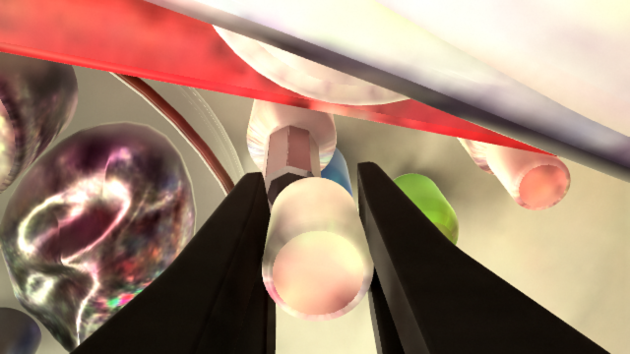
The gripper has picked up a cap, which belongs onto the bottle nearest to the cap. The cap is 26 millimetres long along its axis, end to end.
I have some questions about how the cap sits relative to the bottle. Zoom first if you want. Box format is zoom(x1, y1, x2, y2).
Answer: zoom(200, 100, 450, 350)
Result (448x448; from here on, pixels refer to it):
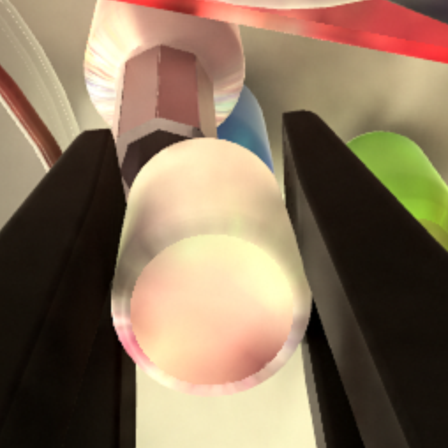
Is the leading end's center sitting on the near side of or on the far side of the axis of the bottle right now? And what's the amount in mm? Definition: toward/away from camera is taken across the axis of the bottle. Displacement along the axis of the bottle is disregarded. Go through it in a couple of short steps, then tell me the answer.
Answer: Leading end at (204, 209), bottle at (163, 168)
Gap along the axis ≈ 5.8 mm
Pushed straight on, it lands at (203, 184)
Its miss has a component of 16.4 px to the far side
Scale that way ≈ 7.85 px/mm
Offset = 16.4 / 7.85 = 2.1 mm
Answer: 2.1 mm to the far side
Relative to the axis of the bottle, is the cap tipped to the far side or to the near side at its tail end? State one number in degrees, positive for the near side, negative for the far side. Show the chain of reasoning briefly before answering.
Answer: If it were straight, the cap would be seen about 30° from end-on
It's seen about 19° from end-on
Its tail end leans 30 - 19 = 11° to the near side, so its leading end points to the far side
Answer: 11
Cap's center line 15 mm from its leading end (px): (208, 261)
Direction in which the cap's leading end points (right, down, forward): [-0.02, -0.25, 0.97]
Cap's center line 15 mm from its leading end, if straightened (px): (209, 289)
